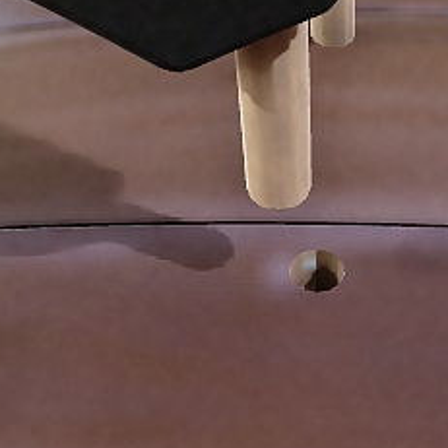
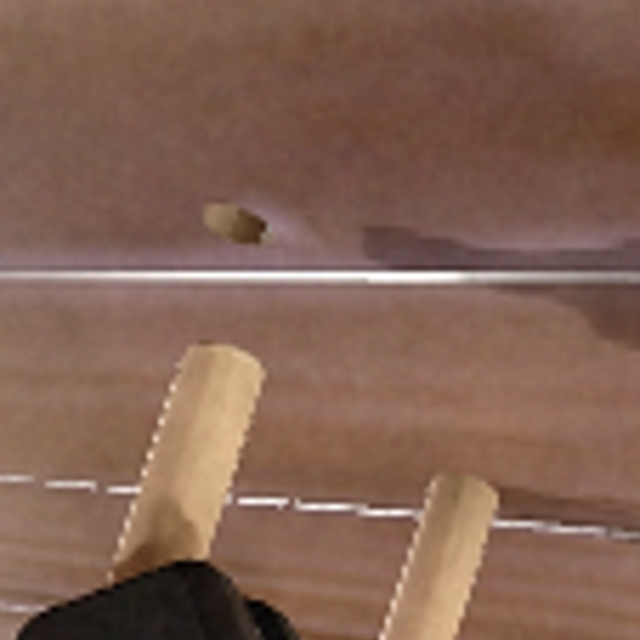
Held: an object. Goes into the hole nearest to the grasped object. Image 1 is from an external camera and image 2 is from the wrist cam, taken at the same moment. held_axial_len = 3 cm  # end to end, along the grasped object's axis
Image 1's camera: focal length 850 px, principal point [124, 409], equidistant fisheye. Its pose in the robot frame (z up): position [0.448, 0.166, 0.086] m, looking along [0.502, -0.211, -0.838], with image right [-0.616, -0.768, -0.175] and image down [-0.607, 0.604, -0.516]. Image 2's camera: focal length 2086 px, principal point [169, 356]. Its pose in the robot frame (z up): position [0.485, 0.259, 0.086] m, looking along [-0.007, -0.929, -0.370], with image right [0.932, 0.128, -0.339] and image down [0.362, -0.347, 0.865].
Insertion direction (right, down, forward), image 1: [0.18, 0.52, 0.84]
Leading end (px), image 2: [227, 356]
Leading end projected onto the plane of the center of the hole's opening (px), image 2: [276, 225]
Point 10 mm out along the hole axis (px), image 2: [190, 348]
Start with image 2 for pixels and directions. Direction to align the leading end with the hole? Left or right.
Left
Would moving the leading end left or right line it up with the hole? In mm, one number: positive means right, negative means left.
-3
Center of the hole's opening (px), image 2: [238, 225]
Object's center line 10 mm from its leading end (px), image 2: [182, 492]
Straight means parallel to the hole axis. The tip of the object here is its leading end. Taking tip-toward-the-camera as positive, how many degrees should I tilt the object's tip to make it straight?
-3 degrees
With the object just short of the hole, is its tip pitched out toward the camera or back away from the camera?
Out toward the camera
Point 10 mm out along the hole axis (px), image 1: [316, 197]
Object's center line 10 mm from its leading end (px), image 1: [274, 100]
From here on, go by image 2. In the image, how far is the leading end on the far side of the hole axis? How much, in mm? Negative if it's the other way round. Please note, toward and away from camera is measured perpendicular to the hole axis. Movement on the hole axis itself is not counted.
-2
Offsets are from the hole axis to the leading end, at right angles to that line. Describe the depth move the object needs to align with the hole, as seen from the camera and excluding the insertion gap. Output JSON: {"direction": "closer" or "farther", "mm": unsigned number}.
{"direction": "farther", "mm": 2}
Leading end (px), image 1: [279, 193]
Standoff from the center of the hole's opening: 10 mm
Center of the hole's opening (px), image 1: [317, 270]
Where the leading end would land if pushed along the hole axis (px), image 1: [282, 269]
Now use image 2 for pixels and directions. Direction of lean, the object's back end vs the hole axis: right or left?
Right
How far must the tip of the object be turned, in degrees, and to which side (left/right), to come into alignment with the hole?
2 degrees, right
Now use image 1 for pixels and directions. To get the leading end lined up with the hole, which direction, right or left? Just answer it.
Right
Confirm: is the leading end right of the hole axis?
No
